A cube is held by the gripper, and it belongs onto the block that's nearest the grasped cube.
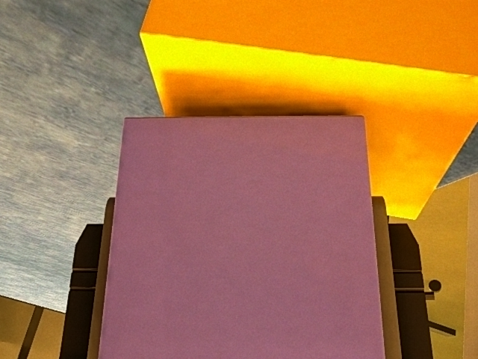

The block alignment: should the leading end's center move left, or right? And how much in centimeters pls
1.3 cm right

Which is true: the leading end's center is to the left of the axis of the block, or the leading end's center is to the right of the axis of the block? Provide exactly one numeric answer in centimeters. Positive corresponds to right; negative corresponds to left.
-1.3

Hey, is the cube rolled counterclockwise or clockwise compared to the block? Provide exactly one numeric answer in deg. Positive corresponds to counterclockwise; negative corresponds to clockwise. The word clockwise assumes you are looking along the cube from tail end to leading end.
-1

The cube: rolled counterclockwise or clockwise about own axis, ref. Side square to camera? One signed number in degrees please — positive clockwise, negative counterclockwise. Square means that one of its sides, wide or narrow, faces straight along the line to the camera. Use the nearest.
-2

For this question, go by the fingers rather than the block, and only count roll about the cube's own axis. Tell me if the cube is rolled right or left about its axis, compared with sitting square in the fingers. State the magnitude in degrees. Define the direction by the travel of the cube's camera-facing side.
1° right

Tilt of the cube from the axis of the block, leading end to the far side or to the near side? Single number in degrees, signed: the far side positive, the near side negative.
-1

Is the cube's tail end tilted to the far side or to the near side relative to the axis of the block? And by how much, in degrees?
1° to the far side

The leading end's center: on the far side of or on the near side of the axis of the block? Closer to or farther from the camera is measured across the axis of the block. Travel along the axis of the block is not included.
far side

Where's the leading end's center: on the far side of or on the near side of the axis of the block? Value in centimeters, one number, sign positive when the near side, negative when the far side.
-0.4

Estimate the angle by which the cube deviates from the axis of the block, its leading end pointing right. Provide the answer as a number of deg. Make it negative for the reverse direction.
-11

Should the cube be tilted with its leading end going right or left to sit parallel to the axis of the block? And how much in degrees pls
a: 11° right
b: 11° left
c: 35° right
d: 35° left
a

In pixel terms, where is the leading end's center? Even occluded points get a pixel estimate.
[246, 166]

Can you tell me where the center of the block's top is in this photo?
[303, 145]

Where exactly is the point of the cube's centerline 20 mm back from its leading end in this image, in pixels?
[245, 244]

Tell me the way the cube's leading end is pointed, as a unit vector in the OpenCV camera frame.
[0.01, -0.92, 0.40]

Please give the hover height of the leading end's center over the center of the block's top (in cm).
0.7

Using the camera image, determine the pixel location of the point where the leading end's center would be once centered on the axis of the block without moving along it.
[299, 169]

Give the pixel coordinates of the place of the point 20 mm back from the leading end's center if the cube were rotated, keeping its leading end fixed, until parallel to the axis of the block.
[229, 242]

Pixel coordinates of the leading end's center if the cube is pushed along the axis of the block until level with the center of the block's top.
[251, 142]
